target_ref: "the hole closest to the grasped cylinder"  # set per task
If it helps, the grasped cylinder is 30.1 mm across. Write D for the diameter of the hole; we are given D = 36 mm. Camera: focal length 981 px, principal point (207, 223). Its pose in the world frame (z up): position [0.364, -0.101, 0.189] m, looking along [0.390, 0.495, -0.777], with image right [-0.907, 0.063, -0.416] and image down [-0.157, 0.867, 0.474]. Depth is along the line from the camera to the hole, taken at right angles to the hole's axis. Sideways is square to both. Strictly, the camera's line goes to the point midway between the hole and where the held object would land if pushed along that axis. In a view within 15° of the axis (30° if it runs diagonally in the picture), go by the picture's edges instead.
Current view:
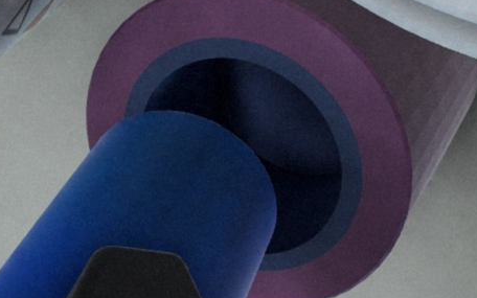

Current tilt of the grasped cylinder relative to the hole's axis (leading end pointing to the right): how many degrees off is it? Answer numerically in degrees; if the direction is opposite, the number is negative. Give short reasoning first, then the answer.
Leading end at (180, 196)
10 mm back along its center line: (160, 233)
If it were straight, that would be at (150, 228)
The difference has a component of 10.6 px to the right
At about 6.97 px/mm, that's 10.6 / 6.97 = 1.5 mm
Its rear end leans asin(1.5 / 10) = 9° that way, so its leading end points to the left
Final answer: -9

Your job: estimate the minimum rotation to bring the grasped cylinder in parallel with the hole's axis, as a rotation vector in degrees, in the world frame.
[4, 8, 0]

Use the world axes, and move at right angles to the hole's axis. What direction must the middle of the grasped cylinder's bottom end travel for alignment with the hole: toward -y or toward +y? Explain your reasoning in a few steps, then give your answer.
Move to the right ≈ 2.5 mm, along [-0.75, 0.66, 0.00]
Move further from the camera ≈ 0.1 mm, along [0.66, 0.75, 0.00]
y: 2.5 × 0.66 + 0.1 × 0.75 = 1.7 mm
Final answer: +y

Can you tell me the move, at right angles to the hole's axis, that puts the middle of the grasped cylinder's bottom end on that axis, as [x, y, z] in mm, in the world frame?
[-1.8, 1.7, 0.0]

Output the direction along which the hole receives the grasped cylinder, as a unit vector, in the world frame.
[0.00, 0.00, -1.00]

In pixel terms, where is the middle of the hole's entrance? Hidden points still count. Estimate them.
(237, 160)

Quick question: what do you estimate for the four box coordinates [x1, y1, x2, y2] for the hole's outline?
[140, 58, 341, 254]

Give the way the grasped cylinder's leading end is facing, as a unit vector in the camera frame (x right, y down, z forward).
[0.27, -0.55, 0.79]

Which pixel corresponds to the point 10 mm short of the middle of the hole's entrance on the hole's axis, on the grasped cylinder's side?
(212, 187)

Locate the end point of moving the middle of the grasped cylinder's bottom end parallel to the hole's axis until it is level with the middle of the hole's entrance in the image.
(226, 149)

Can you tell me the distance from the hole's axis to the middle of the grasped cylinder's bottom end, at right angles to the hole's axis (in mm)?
2.5
